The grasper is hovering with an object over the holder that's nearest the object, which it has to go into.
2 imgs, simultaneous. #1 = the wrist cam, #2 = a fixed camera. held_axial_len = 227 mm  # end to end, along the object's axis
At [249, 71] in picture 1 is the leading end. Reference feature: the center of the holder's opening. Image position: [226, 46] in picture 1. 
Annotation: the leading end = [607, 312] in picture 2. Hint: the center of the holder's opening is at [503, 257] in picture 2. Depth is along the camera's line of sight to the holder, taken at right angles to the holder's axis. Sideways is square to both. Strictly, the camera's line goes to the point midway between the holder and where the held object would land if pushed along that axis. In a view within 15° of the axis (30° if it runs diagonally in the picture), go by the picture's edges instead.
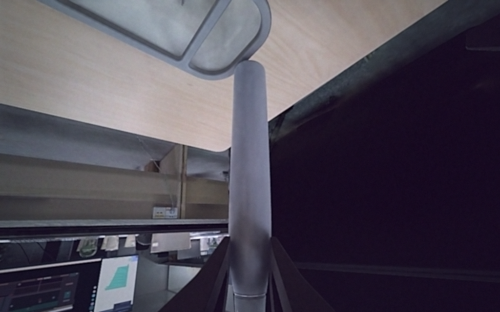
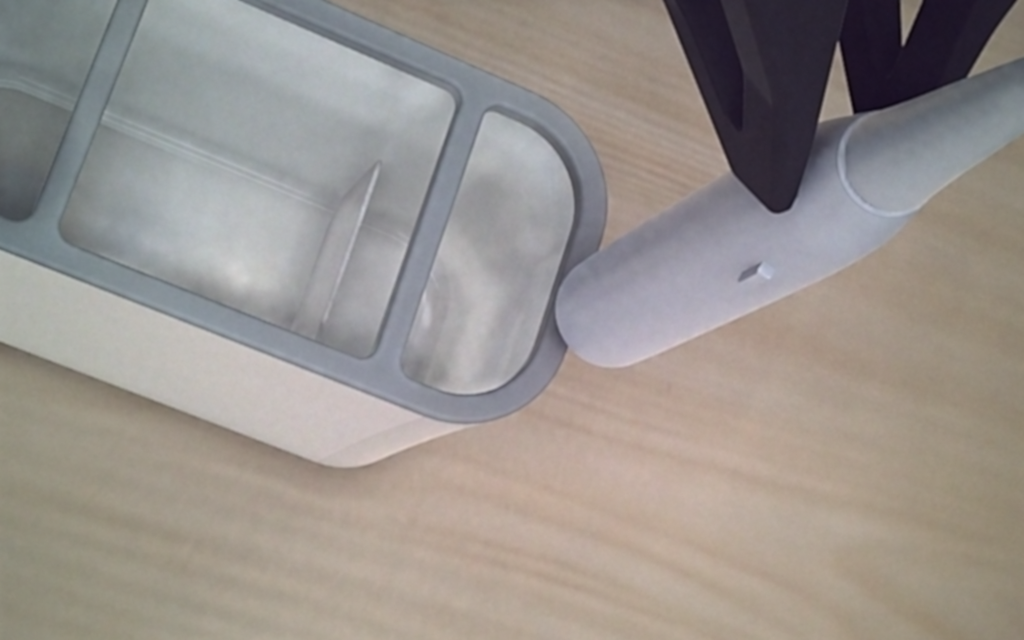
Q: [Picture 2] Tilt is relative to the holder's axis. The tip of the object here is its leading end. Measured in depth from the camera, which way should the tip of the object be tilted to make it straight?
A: Toward the camera
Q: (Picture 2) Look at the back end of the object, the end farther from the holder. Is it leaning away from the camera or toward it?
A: Toward it
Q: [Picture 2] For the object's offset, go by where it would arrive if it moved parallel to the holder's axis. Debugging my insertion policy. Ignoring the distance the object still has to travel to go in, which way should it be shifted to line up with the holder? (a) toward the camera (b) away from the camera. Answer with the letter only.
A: a
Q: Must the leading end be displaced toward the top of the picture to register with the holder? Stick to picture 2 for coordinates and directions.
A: Yes
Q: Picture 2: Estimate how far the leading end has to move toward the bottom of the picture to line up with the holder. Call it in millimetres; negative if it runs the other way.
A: -21.6
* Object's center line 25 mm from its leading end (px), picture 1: [249, 97]
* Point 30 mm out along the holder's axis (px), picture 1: [228, 79]
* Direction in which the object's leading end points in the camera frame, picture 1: [0.00, -0.92, 0.38]
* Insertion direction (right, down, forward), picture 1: [-0.09, -0.92, 0.38]
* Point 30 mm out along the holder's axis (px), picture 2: [550, 227]
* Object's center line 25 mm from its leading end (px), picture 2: [643, 294]
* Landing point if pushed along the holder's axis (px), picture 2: [598, 317]
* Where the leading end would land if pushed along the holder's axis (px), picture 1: [249, 66]
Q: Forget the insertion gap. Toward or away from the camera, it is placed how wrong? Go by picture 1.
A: Too far away from the camera
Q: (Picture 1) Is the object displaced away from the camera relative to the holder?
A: Yes
